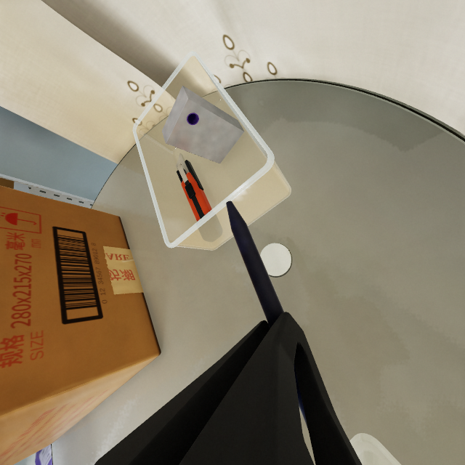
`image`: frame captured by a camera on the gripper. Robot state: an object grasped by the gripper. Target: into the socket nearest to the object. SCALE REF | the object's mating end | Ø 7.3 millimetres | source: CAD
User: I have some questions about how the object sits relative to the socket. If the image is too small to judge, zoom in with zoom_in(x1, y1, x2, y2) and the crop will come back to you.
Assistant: zoom_in(130, 40, 350, 260)
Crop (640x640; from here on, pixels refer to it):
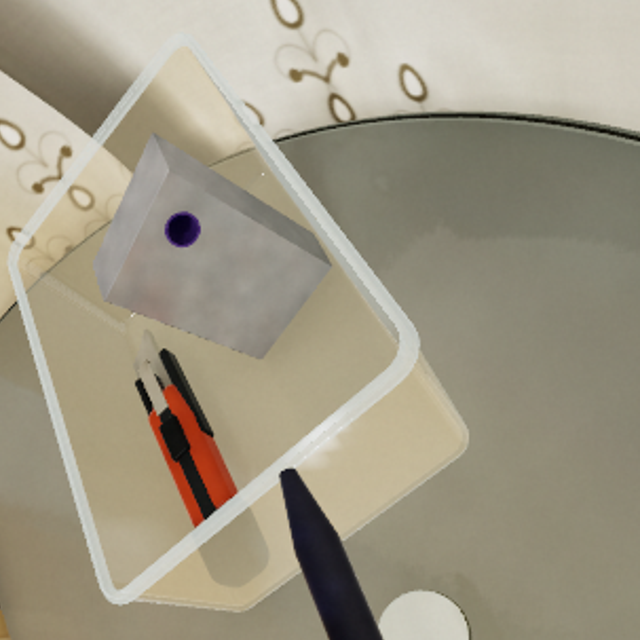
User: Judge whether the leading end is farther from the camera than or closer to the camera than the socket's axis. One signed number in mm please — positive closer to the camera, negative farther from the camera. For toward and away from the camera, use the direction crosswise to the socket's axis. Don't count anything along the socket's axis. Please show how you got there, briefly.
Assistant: Leading end at (285, 469), socket at (182, 230)
Gap along the axis ≈ 90.3 mm
Pushed straight in, it lands at (180, 222)
Its miss has a component of 7.8 px closer to the camera
Scale that way ≈ 3.42 px/mm
Offset = 7.8 / 3.42 = 2.3 mm
=> 2.3
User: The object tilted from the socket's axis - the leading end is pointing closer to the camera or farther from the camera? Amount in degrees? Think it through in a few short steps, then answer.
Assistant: If it were straight, the object would be seen about 57° from end-on
It's seen about 62° from end-on
Its tail end leans 62 - 57 = 5° farther from the camera, so its leading end points closer to the camera
=> closer, 5 deg
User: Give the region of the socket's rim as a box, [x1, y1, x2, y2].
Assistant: [167, 214, 197, 244]
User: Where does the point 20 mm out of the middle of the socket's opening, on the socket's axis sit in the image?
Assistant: (201, 274)
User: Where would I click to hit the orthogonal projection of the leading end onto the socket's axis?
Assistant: (287, 474)
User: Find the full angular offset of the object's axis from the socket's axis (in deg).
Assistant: 5 deg
